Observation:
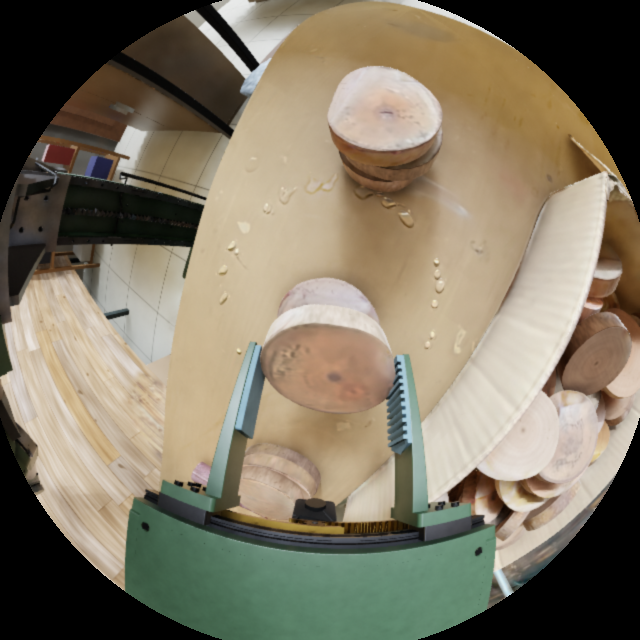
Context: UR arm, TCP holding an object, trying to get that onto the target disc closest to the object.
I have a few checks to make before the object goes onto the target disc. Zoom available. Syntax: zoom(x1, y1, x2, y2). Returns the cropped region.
zoom(230, 210, 450, 430)
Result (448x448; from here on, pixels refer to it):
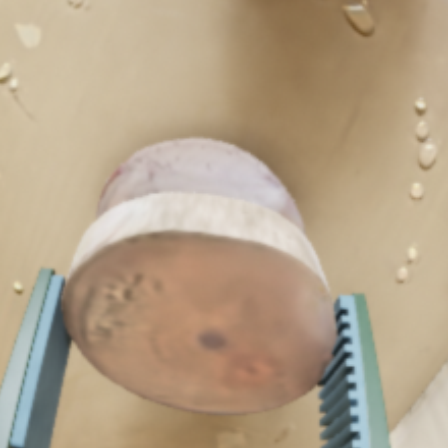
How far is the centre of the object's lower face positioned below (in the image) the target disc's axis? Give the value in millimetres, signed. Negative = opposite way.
10
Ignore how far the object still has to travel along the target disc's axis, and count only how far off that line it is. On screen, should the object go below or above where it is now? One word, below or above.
above
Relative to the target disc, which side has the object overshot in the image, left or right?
Right
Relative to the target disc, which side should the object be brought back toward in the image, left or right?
Left
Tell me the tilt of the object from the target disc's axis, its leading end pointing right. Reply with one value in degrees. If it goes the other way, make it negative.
-7
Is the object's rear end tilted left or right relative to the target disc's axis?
right
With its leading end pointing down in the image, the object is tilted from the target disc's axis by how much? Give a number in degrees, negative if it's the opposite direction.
-18
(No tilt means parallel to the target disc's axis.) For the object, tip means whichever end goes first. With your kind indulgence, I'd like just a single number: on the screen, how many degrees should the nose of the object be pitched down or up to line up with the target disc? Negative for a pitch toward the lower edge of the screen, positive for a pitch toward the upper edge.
-18°
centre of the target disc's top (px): (195, 244)
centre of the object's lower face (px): (200, 296)
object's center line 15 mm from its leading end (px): (196, 332)
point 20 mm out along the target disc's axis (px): (181, 261)
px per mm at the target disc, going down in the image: 3.0
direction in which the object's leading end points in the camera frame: [0.09, -0.49, 0.87]
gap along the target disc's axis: 21 mm
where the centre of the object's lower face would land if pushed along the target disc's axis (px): (212, 273)
